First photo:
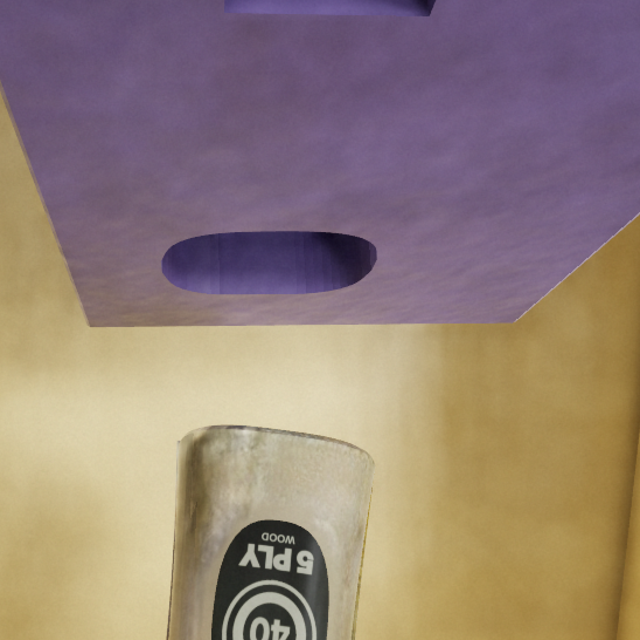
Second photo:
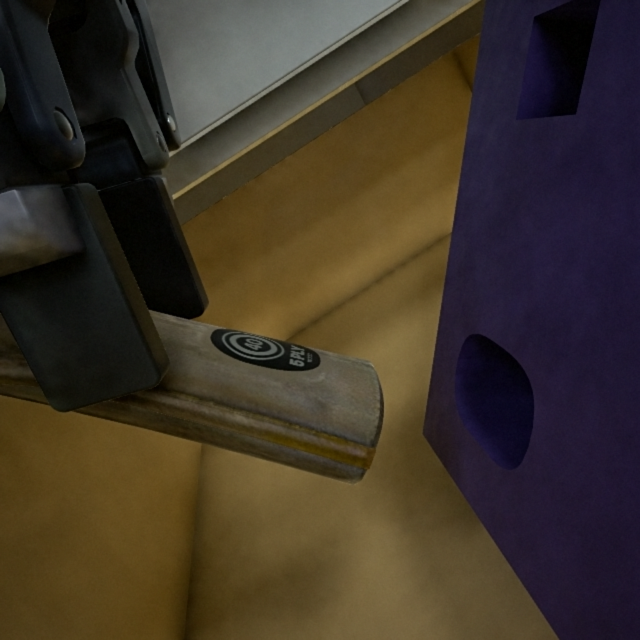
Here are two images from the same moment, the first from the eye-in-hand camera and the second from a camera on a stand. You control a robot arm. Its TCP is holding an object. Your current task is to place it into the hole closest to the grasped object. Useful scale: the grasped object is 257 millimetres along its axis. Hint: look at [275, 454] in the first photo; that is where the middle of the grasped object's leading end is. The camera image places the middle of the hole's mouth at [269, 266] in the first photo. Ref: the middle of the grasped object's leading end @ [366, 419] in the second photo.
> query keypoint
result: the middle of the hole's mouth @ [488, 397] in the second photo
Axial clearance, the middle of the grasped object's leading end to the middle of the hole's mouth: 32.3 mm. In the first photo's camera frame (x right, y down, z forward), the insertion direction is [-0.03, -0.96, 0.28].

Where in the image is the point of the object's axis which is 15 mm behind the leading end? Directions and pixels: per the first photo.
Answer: [265, 540]
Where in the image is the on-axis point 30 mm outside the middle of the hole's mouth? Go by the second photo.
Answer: [377, 402]
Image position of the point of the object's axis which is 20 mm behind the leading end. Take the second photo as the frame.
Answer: [289, 399]
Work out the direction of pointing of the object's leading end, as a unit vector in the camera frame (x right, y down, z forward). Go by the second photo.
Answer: [0.96, 0.27, 0.09]
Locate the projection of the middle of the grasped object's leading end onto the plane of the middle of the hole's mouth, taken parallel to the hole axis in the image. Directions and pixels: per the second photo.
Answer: [485, 414]
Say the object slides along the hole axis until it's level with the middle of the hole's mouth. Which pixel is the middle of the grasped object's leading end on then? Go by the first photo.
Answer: [268, 276]
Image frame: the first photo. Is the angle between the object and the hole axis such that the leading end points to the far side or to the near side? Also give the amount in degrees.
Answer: Far side, 14 degrees
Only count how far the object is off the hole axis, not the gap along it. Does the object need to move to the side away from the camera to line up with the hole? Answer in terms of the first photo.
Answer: No
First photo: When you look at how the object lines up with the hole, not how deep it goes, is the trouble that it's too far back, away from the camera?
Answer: Yes
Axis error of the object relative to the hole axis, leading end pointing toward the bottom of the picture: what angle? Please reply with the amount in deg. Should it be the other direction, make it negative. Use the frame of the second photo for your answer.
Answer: 17
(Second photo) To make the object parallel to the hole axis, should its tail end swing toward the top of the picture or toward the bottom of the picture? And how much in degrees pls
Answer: Down, 17 degrees
